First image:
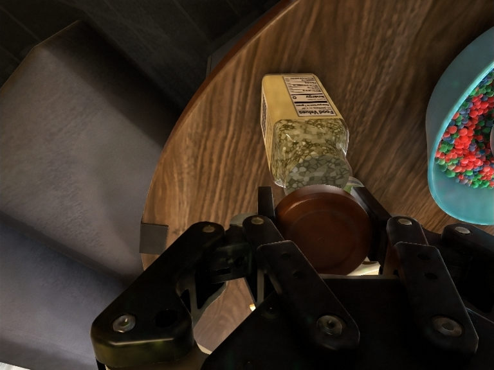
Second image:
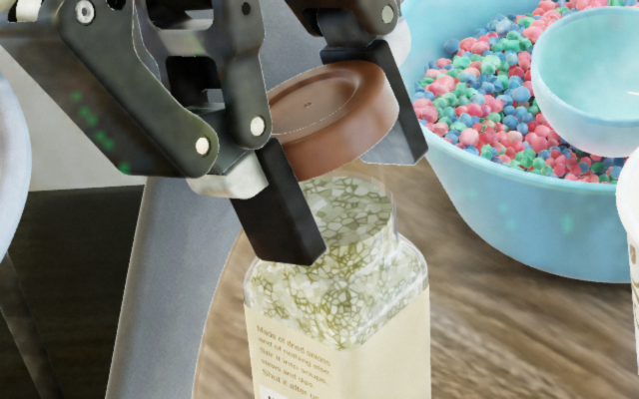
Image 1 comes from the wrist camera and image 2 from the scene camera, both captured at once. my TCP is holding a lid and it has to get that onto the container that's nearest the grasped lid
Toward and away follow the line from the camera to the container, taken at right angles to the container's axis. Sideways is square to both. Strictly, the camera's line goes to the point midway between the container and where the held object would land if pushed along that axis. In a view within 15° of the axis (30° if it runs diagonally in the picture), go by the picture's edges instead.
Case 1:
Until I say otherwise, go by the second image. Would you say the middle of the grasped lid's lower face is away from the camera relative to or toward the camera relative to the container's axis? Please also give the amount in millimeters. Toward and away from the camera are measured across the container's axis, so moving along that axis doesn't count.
8 mm toward

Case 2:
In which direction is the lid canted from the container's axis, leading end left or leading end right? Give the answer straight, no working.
Right

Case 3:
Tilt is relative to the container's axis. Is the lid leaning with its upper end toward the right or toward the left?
Its upper end is leaning toward the left.

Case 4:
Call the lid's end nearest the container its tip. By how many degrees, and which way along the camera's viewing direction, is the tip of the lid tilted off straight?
9° toward the camera

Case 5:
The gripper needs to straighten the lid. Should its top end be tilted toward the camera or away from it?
toward
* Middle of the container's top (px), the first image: (317, 182)
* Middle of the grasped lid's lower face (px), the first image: (316, 228)
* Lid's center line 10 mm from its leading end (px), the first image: (320, 239)
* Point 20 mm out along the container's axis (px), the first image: (327, 208)
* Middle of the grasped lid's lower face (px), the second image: (323, 138)
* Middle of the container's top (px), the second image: (331, 207)
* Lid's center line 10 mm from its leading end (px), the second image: (308, 107)
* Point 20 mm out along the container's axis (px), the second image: (327, 148)
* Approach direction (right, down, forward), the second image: [0.06, 0.81, 0.58]
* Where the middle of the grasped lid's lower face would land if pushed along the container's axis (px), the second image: (329, 223)
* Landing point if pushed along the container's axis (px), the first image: (304, 189)

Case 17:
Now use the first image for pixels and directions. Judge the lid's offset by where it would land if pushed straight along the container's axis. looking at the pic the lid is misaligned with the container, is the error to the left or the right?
to the left

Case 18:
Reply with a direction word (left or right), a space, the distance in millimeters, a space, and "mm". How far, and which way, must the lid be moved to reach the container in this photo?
right 8 mm
